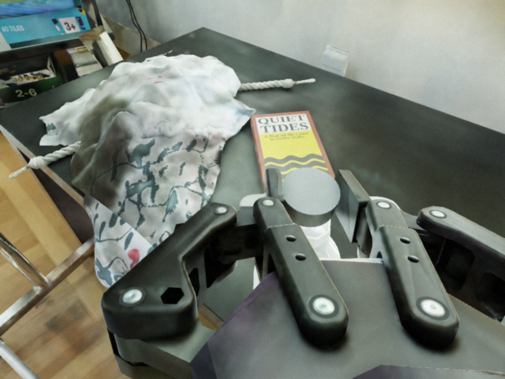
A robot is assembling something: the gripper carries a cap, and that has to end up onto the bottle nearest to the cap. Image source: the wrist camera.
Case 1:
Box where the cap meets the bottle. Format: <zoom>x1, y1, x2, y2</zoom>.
<zoom>230, 160, 340, 270</zoom>
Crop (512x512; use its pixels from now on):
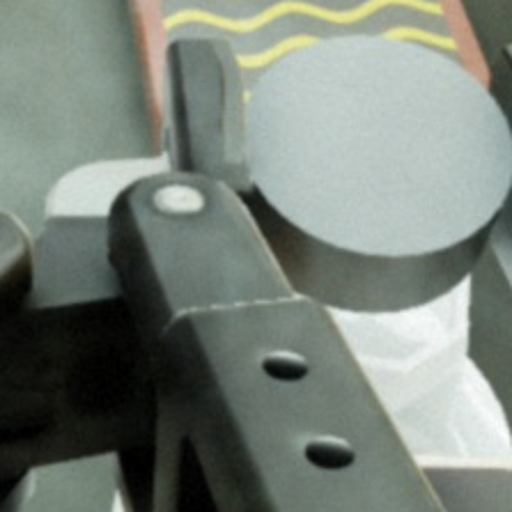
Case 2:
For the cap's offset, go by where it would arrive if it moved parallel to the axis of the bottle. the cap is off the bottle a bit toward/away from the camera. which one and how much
away, 2 mm
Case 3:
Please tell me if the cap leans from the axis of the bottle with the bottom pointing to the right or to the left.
left
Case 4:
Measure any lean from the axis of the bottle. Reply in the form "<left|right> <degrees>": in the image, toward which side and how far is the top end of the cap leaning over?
right 2
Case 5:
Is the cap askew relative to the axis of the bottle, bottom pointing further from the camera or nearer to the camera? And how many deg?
6 degrees further
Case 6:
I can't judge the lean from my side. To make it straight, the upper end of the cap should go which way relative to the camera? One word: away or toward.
away
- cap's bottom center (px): (359, 200)
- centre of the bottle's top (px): (371, 285)
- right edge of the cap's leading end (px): (488, 233)
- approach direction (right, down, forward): [-0.01, 0.68, 0.74]
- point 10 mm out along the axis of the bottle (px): (384, 233)
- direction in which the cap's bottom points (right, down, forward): [-0.01, 0.59, 0.81]
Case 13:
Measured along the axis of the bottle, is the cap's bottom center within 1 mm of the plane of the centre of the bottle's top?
no
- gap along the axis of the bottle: 12 mm
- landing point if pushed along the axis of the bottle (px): (346, 264)
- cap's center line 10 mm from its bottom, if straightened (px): (372, 142)
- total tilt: 6 degrees
